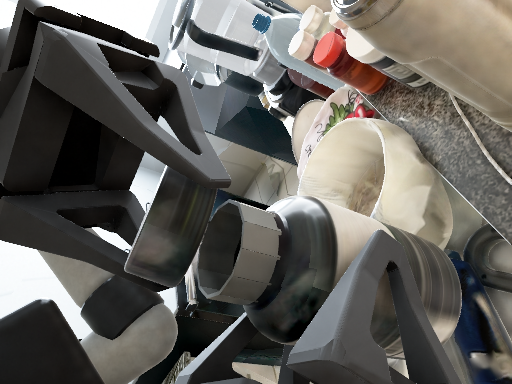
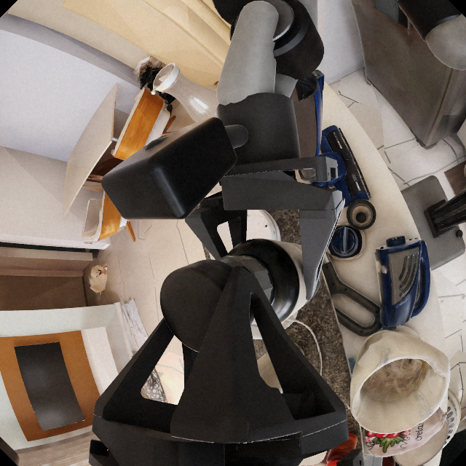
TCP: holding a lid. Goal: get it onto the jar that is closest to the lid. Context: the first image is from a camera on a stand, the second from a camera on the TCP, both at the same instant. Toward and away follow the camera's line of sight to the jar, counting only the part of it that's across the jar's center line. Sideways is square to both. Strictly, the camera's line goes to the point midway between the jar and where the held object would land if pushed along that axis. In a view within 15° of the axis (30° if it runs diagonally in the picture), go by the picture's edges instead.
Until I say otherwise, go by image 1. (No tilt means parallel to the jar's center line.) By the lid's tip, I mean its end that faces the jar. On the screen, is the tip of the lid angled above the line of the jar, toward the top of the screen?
No
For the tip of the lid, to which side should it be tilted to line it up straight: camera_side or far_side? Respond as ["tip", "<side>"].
["tip", "far_side"]
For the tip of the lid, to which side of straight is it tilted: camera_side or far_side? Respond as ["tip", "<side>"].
["tip", "camera_side"]
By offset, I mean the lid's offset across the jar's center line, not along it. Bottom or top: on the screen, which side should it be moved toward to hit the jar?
bottom
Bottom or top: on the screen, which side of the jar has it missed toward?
top
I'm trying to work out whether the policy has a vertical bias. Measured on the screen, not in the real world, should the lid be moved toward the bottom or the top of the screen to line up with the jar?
Bottom
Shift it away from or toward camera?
Toward
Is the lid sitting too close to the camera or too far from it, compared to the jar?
Too far
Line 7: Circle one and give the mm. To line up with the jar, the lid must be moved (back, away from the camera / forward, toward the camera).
Forward, toward the camera, 1.4 mm
